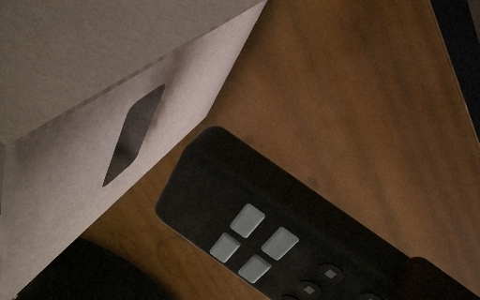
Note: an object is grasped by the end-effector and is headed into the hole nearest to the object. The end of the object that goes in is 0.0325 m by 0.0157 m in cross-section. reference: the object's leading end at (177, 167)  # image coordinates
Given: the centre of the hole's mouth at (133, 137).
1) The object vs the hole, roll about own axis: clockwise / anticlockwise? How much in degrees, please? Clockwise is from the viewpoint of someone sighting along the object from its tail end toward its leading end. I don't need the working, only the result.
Anticlockwise, 0.5°
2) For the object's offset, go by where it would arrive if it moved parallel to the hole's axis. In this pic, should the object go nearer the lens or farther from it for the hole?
Nearer
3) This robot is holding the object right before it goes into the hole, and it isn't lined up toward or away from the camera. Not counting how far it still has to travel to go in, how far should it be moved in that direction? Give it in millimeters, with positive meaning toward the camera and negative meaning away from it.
+4.6 mm
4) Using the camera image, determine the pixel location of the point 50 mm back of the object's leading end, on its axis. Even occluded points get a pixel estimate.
(325, 271)
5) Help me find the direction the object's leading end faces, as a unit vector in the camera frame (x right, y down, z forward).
[-0.82, -0.57, 0.05]
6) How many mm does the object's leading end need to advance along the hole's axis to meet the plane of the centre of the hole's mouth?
13.9 mm
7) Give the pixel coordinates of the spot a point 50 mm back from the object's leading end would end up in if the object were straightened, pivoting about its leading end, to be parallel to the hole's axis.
(324, 272)
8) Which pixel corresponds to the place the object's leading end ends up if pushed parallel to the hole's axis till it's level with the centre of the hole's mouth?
(137, 138)
